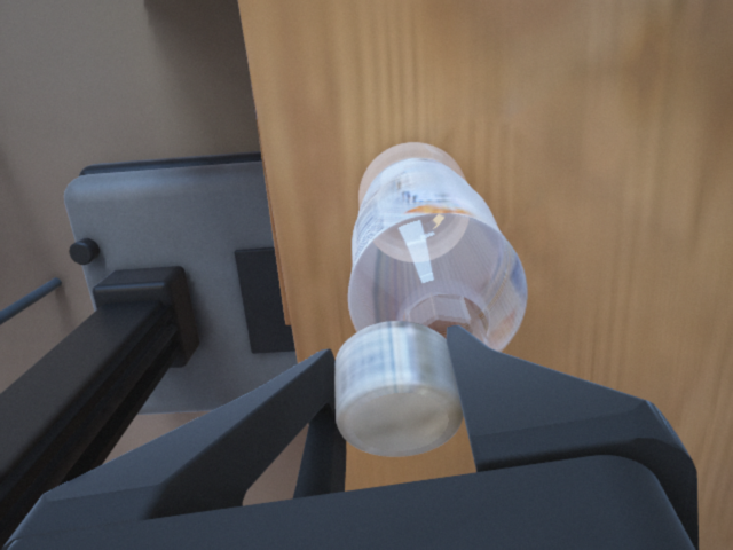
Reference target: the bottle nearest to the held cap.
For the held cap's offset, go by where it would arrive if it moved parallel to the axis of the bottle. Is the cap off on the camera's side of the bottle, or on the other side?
the camera's side

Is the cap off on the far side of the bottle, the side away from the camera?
No

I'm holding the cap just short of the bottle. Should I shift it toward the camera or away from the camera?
I should shift it away from the camera.

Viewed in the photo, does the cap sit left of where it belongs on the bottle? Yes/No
Yes

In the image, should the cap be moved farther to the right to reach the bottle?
Yes

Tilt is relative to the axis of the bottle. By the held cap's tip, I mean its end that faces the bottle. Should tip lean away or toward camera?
away

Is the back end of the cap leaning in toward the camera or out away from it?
away

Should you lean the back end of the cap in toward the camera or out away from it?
toward
